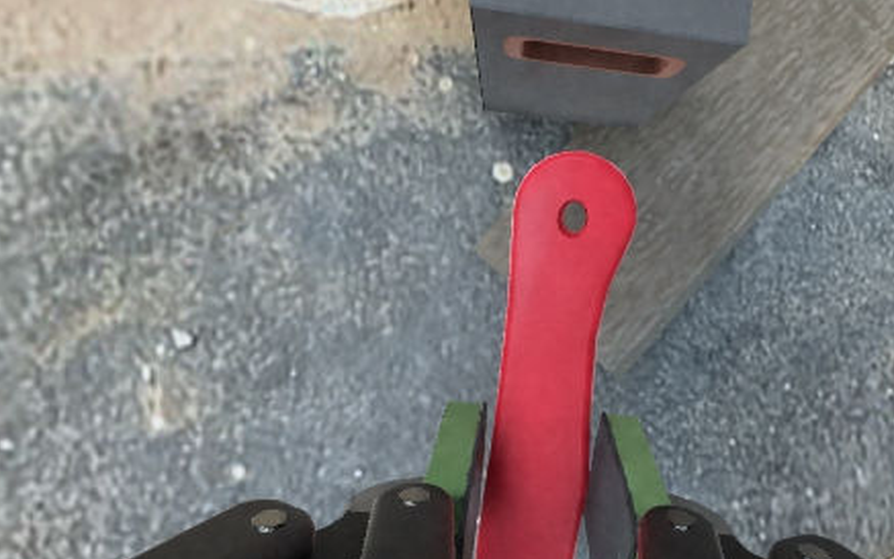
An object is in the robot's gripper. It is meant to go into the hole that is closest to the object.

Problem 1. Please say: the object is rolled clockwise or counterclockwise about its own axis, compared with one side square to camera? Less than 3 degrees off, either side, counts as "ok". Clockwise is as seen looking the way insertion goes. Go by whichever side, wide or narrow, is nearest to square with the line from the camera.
Counterclockwise

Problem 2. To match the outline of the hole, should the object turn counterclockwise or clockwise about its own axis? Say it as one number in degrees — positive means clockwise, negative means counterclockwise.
12

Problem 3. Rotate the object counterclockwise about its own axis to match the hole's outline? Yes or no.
No

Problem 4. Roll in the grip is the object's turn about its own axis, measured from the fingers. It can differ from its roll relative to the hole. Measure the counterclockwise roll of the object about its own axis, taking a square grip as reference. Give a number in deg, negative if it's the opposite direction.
10

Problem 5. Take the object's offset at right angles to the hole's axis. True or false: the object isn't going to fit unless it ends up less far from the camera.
False

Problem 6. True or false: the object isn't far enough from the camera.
True

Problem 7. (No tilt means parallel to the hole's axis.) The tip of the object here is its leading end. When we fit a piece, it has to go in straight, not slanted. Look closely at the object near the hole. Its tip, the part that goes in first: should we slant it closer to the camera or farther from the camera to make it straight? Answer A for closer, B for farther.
B
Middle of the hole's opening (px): (593, 58)
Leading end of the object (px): (584, 151)
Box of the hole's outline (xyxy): [518, 38, 673, 76]
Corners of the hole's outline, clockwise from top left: (521, 38), (673, 59), (657, 76), (518, 57)
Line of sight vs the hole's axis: 74 degrees
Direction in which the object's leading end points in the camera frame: [0.14, -0.99, -0.06]
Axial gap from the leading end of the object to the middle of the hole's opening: 21 mm
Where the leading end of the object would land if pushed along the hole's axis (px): (594, 54)
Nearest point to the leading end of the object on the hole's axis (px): (583, 153)
